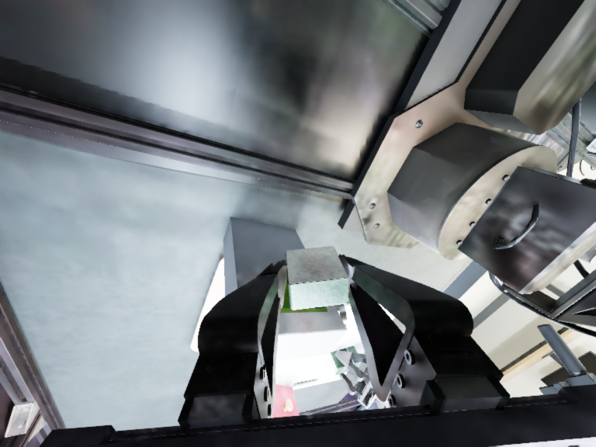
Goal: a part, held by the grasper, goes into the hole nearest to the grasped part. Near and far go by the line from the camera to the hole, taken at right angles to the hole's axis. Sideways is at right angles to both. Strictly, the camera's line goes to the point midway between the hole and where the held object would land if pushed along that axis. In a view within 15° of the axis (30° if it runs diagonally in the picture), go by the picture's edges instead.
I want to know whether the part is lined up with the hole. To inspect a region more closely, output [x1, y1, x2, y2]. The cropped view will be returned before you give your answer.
[190, 210, 420, 440]
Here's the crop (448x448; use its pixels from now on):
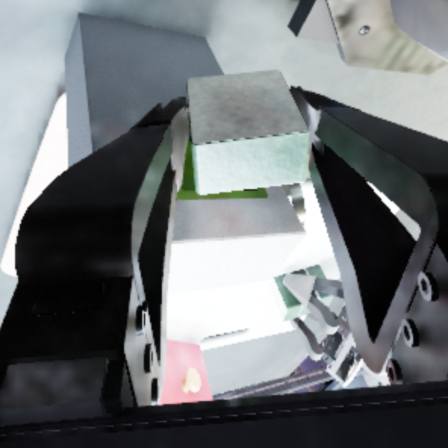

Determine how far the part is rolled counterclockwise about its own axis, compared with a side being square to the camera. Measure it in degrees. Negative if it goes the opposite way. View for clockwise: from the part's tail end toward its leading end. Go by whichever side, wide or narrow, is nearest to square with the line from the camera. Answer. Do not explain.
+9

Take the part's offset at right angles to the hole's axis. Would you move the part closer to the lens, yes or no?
No

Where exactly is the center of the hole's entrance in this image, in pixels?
[208, 153]

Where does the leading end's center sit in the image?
[242, 150]

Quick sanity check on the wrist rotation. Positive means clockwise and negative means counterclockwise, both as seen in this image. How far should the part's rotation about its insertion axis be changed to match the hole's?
-14°

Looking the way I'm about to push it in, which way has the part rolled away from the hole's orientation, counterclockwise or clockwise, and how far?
Clockwise, 14°.

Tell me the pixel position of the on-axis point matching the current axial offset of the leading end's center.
[236, 105]

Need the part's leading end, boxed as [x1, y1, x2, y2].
[189, 113, 307, 197]

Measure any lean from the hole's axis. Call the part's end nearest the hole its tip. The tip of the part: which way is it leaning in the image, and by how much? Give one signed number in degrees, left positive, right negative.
-26°

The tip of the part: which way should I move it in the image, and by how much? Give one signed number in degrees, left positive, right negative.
26°

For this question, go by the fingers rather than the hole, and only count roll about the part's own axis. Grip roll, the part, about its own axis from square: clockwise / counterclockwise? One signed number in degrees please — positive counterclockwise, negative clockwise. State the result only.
+3

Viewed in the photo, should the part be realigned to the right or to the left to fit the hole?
Left

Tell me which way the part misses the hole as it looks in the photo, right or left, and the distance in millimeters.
Right, 10.7 millimeters

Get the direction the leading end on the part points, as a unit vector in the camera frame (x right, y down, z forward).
[0.06, 0.91, 0.41]

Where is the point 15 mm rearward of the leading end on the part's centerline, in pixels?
[241, 116]
